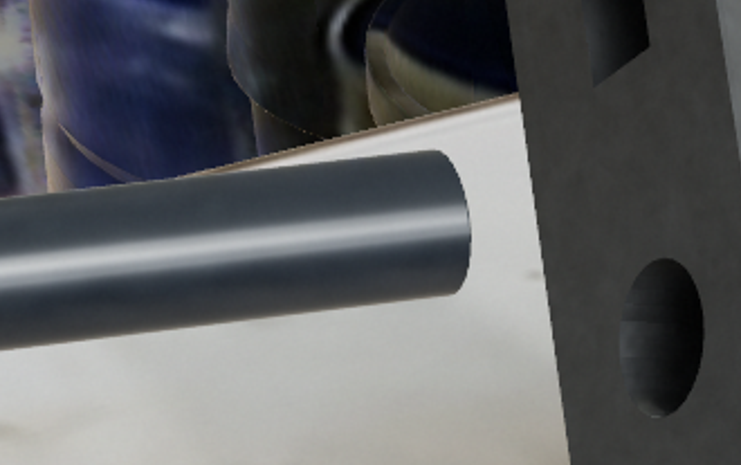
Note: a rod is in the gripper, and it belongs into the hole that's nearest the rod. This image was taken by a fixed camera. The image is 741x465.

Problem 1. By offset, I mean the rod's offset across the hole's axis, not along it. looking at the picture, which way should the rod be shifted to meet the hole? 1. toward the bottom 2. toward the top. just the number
1
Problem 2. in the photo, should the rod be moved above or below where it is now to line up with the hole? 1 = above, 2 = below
2
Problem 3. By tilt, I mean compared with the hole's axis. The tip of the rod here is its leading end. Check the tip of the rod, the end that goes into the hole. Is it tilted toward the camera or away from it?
Toward the camera
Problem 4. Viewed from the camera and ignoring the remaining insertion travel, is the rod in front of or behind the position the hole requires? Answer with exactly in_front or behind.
behind
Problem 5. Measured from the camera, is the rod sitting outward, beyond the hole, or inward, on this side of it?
Outward
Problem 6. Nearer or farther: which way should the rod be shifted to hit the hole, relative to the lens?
Nearer
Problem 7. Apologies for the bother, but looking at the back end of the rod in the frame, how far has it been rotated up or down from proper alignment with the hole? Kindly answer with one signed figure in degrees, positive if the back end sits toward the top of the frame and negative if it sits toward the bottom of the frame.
-10°
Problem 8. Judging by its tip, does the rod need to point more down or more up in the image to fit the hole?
down
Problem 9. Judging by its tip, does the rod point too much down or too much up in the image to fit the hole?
up
